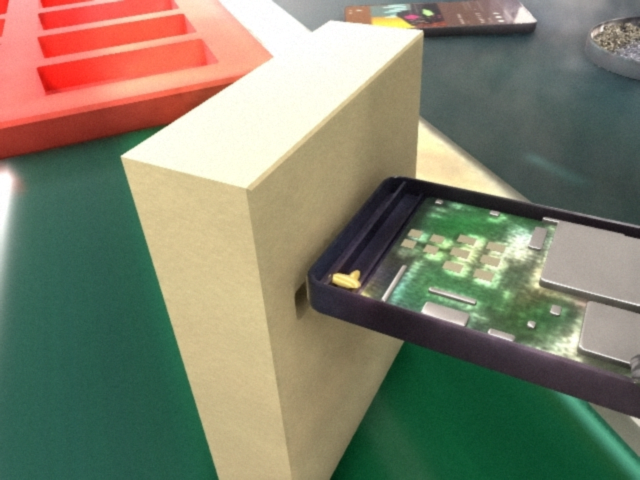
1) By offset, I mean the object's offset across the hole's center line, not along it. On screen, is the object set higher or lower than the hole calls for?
higher
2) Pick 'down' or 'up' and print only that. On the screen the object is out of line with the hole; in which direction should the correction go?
down
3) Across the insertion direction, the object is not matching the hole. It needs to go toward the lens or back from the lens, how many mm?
Back from the lens, 7.3 mm.
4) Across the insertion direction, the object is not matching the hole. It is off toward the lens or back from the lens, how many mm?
Toward the lens, 7.3 mm.
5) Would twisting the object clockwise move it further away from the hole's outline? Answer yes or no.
Yes
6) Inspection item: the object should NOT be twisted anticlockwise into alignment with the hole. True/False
False
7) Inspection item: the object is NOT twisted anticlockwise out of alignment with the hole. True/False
True
